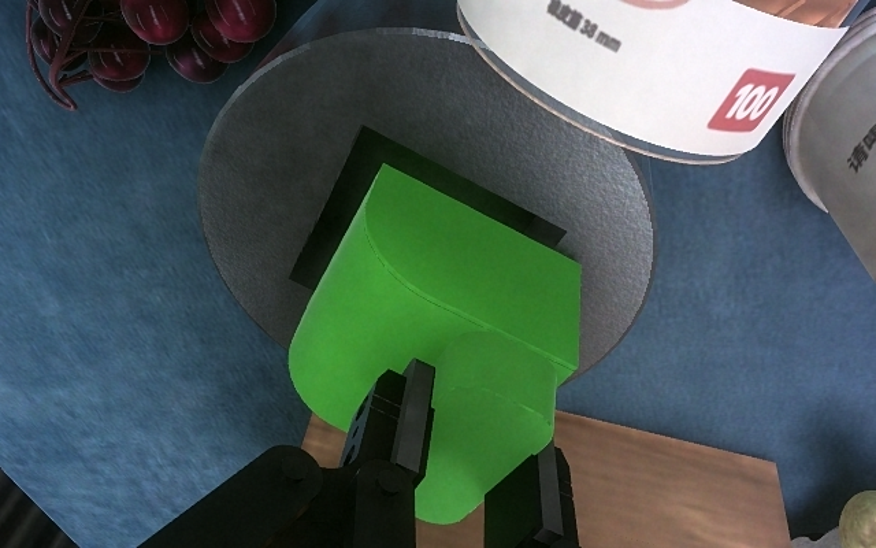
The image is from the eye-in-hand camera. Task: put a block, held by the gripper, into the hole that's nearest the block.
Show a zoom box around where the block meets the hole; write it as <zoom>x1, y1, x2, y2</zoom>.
<zoom>250, 0, 790, 540</zoom>
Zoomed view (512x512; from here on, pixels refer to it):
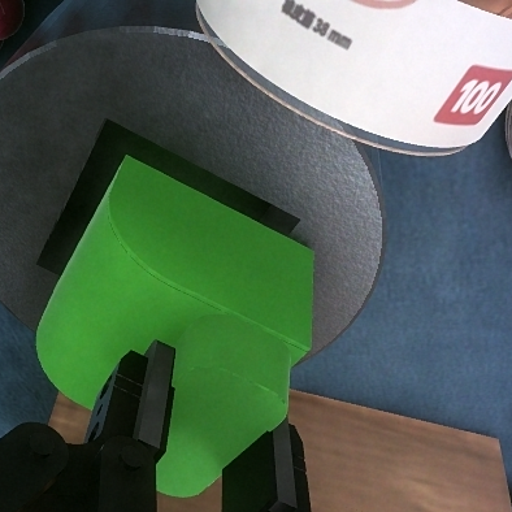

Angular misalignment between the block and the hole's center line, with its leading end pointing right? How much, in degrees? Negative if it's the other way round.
0

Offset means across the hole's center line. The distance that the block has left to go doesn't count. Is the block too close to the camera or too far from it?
Too far

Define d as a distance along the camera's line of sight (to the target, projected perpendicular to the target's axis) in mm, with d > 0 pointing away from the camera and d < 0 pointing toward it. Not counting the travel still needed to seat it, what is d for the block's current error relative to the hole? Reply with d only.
6.2

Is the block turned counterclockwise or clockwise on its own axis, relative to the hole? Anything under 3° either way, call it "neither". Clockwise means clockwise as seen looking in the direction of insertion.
neither

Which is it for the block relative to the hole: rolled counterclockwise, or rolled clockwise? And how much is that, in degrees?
0°
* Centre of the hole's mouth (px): (159, 243)
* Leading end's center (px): (176, 270)
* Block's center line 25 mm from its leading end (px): (161, 328)
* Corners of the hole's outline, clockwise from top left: (104, 117), (301, 219), (201, 342), (35, 264)
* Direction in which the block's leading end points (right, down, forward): [0.17, -0.65, 0.74]
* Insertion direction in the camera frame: [0.17, -0.63, 0.76]
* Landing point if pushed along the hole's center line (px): (177, 264)
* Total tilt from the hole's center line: 1°
